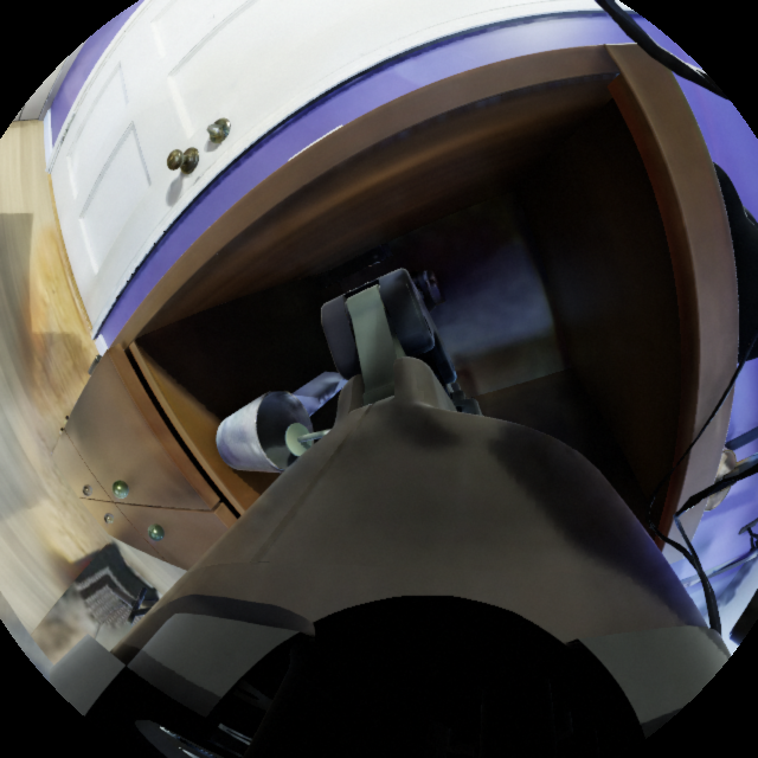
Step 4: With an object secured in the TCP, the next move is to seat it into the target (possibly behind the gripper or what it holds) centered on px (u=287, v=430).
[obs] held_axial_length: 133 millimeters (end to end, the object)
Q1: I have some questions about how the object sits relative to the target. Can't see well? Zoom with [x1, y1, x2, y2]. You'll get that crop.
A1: [200, 350, 390, 540]
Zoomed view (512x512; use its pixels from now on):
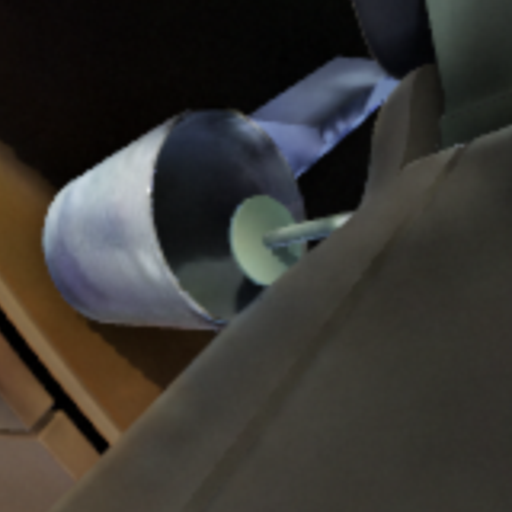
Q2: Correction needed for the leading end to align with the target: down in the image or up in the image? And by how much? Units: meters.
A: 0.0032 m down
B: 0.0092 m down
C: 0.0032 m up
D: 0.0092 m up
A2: D
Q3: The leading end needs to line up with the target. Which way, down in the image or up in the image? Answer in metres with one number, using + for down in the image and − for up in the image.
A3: -0.0092
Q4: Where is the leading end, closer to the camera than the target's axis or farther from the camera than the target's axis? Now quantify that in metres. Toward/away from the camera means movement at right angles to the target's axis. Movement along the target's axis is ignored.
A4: Closer, 0.0015 m
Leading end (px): x=263, y=241
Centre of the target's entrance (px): x=235, y=215
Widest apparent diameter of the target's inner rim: 217 px
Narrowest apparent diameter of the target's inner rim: 145 px
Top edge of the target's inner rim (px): x=209, y=110
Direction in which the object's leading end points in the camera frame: [-0.82, 0.27, 0.50]
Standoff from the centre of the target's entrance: 0.0098 m
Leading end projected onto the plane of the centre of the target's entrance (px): x=239, y=246
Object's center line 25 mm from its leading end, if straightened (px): x=331, y=225
